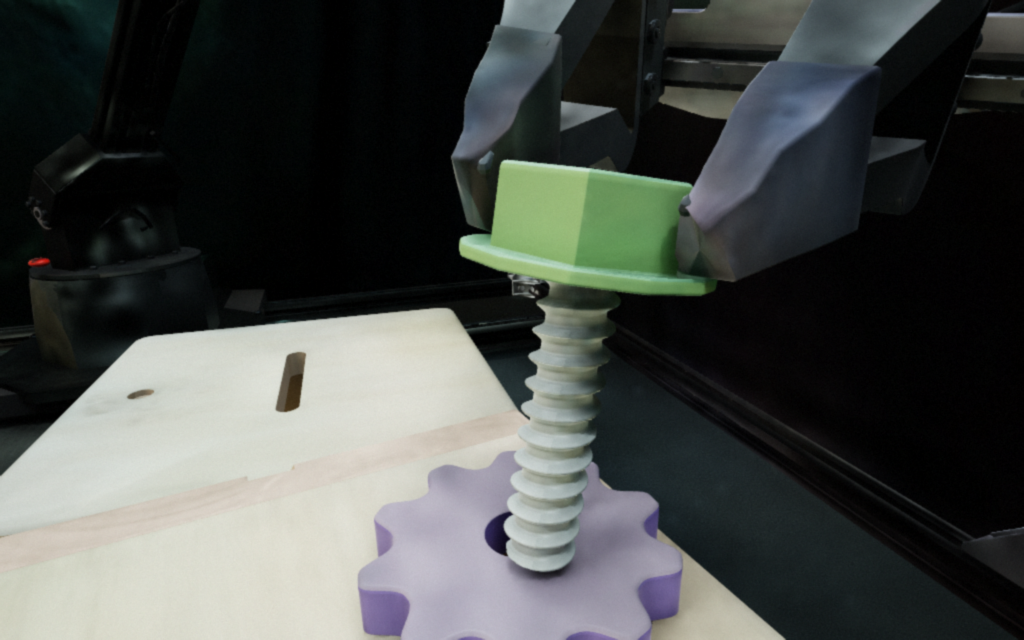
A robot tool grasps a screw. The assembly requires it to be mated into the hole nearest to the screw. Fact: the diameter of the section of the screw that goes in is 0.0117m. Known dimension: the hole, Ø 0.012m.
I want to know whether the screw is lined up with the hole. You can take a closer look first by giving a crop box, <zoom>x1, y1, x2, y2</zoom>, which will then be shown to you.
<zoom>340, 190, 790, 640</zoom>
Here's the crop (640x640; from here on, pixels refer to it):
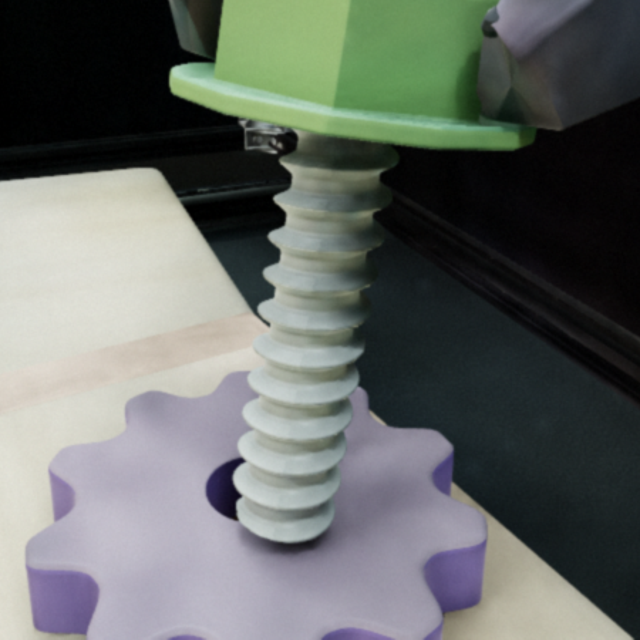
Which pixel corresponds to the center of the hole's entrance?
x=256, y=486
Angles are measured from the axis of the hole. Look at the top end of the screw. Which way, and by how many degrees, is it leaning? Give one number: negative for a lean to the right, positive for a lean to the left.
-8.6°
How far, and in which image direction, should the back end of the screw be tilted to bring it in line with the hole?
8.6° to the left
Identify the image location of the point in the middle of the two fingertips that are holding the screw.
x=327, y=25
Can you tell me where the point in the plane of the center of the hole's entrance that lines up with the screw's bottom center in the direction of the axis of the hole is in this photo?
x=283, y=526
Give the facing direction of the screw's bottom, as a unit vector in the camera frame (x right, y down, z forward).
[-0.13, 0.96, 0.23]
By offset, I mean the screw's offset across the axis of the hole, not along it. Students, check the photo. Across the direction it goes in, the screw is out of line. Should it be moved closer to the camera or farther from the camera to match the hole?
Farther
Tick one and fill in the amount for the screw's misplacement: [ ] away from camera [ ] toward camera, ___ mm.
Toward camera, 7 mm
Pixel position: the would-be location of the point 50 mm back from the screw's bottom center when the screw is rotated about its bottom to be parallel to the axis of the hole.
x=281, y=68
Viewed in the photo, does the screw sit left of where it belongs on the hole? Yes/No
No
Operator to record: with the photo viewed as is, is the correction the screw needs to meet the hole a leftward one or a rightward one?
Leftward
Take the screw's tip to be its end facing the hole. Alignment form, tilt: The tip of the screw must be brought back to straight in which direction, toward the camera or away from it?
The tip must be brought back 4.7° away from the camera.
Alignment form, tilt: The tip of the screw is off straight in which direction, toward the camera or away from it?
The tip is off straight by 4.7° toward the camera.
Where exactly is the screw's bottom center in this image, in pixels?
x=283, y=517
